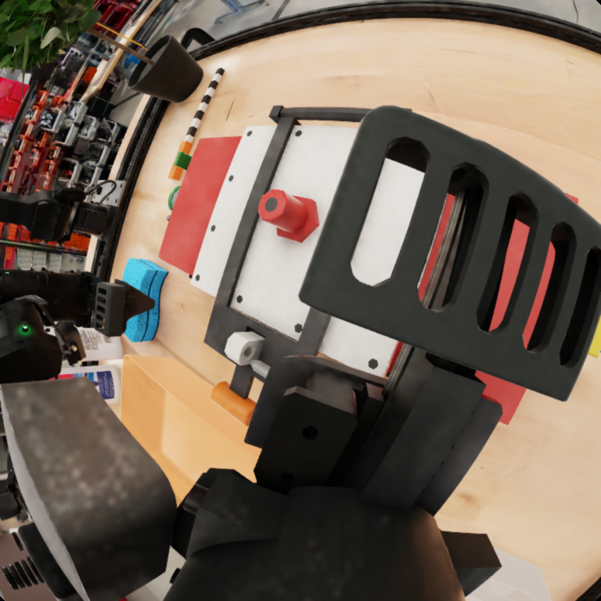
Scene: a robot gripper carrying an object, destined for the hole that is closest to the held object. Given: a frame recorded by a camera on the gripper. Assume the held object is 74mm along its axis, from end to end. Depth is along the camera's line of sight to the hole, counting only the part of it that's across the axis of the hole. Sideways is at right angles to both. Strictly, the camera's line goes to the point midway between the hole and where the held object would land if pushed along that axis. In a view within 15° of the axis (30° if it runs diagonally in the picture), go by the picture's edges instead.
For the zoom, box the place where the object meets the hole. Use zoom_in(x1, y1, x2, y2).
zoom_in(210, 290, 310, 390)
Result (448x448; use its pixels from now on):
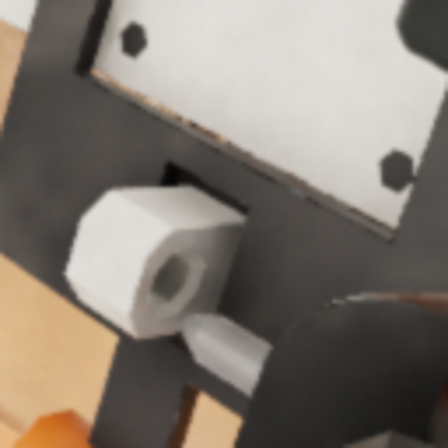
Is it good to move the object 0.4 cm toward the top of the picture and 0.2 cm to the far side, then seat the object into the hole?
Yes. It's already straight, so go ahead.
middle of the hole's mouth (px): (176, 282)
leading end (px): (186, 323)
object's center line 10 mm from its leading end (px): (245, 361)
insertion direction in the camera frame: [-0.81, -0.35, 0.48]
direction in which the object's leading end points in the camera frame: [-0.80, -0.34, 0.49]
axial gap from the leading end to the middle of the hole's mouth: 0.6 cm
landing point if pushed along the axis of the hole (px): (154, 303)
